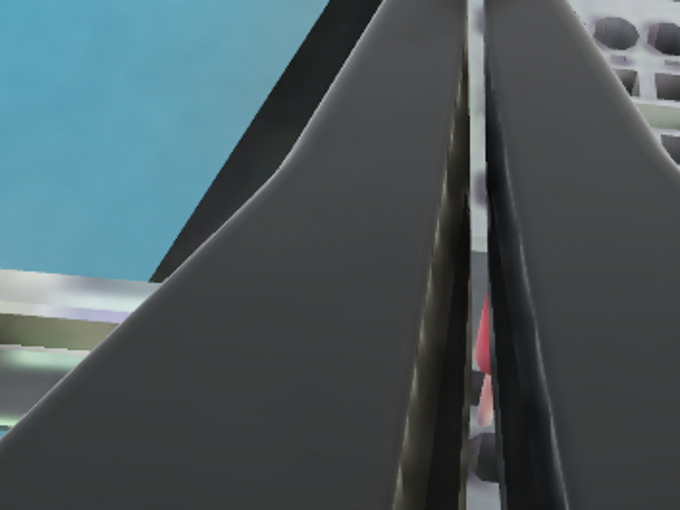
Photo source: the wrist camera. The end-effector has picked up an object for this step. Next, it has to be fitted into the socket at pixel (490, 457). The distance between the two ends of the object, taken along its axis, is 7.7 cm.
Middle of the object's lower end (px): (485, 420)
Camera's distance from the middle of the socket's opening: 15.3 cm
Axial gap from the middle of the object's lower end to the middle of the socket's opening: 0.15 cm
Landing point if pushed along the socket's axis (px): (483, 432)
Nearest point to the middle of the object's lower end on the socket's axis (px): (492, 446)
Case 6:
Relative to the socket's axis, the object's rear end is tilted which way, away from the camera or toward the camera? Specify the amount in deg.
Toward, 6°
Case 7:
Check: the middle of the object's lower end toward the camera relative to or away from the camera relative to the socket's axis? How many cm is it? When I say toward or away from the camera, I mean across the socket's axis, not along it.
Away, 0.22 cm
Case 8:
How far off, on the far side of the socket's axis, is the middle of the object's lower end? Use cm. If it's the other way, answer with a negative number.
0.22
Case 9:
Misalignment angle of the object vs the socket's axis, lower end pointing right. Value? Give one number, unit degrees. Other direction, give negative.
8
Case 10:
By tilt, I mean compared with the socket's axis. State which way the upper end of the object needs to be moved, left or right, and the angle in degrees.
Right, 8 degrees
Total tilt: 9°
